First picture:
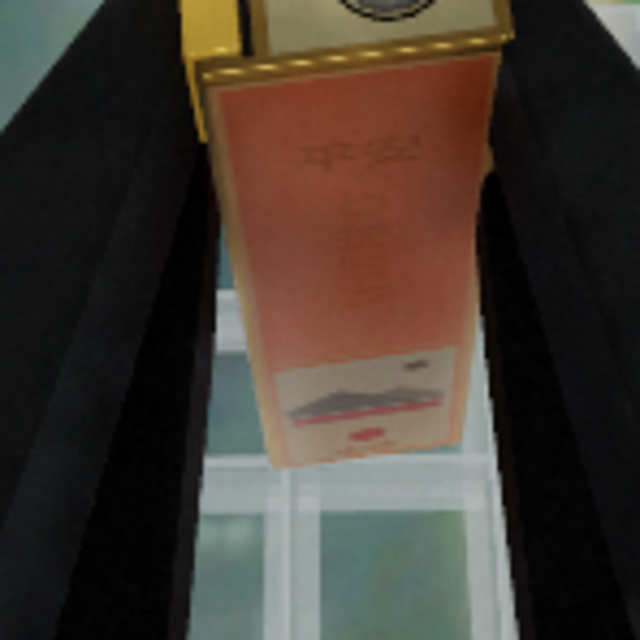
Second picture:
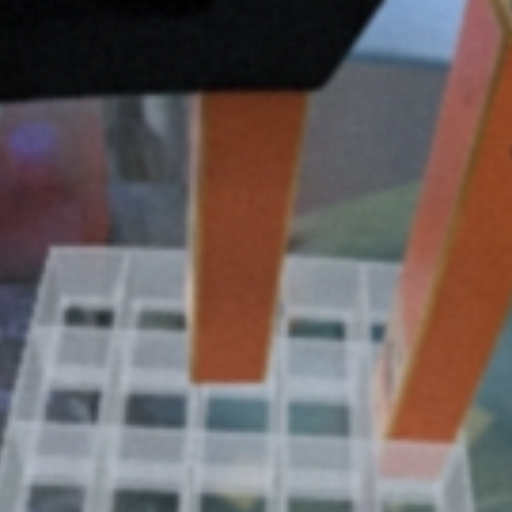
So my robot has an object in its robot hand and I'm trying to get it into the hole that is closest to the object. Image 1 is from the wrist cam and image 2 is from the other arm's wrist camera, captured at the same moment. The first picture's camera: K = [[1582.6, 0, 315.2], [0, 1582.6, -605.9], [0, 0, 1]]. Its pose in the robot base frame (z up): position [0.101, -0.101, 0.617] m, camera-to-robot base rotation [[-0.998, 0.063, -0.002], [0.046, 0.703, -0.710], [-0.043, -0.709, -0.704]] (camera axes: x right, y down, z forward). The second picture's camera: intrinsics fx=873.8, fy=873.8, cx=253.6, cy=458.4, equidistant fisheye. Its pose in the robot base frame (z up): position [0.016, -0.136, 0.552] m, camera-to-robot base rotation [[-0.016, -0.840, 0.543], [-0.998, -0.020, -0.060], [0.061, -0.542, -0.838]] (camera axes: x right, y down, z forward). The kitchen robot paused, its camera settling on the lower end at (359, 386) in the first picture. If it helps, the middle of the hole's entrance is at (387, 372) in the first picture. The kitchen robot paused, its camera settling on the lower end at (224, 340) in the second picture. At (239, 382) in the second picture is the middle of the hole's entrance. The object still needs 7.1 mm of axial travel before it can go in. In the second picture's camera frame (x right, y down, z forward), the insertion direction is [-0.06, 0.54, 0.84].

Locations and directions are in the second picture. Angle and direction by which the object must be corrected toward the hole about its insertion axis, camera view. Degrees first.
6.5° clockwise
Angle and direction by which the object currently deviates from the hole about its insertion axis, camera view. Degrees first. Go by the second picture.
6.5° counterclockwise
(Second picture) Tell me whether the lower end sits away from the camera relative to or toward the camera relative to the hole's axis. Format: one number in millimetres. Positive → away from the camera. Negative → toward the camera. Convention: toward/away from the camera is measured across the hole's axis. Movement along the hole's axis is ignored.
3
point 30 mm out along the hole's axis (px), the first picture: (382, 272)
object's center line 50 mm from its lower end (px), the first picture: (351, 176)
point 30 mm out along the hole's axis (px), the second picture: (250, 241)
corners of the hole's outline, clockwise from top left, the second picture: (201, 335), (281, 340), (280, 434), (193, 429)
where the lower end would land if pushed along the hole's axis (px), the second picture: (222, 369)
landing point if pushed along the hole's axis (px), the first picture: (361, 407)
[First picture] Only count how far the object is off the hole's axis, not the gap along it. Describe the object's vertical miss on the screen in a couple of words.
Too far down
